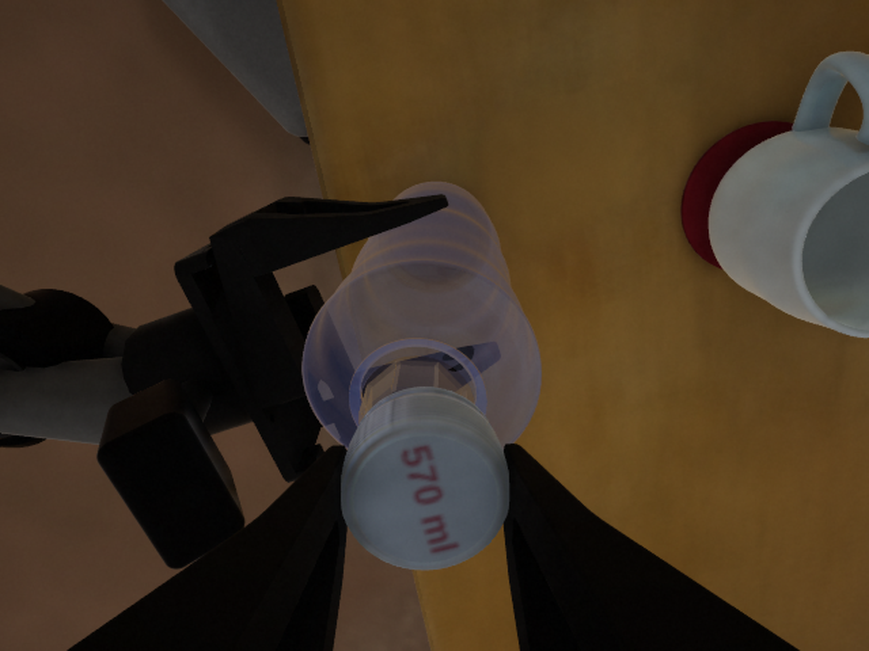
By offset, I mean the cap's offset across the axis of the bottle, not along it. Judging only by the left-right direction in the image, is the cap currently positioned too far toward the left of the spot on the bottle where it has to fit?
No
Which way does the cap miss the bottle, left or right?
right
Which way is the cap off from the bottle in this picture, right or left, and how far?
Right, 3.0 mm
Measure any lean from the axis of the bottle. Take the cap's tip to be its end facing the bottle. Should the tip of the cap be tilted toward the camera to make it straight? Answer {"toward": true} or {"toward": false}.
{"toward": true}
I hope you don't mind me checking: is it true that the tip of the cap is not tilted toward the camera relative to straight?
Yes
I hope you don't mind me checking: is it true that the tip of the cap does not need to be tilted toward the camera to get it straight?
No
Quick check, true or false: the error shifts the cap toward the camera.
True
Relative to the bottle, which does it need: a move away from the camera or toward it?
away
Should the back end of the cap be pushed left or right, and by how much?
Left, 3°
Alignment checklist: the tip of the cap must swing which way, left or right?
right
